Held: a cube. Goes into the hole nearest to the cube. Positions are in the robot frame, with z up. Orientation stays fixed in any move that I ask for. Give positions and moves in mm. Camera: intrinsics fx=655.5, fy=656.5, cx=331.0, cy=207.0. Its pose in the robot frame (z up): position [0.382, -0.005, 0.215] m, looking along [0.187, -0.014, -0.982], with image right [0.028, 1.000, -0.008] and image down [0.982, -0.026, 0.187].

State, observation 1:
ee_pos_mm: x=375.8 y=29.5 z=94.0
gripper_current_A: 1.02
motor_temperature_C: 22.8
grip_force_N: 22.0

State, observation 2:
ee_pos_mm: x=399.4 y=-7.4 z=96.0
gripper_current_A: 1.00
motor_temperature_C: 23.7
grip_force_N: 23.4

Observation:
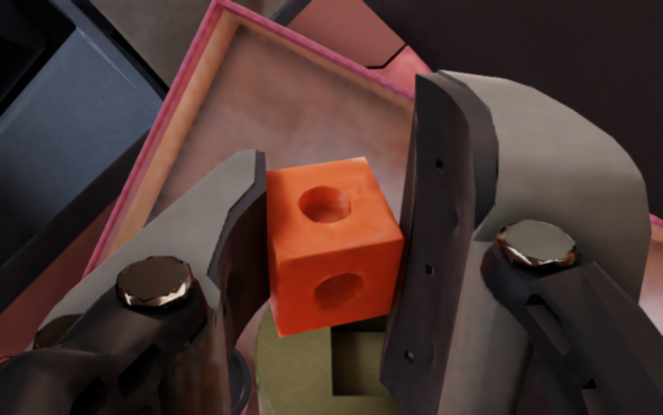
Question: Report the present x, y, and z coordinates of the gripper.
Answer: x=399.4 y=-7.4 z=96.0

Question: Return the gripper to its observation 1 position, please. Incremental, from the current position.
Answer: x=-23.6 y=36.9 z=-2.0

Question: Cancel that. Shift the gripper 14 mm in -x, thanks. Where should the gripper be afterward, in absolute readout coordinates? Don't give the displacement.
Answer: x=385.4 y=-7.4 z=96.0

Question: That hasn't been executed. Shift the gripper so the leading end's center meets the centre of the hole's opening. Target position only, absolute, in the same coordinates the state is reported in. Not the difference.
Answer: x=421.4 y=5.4 z=73.8
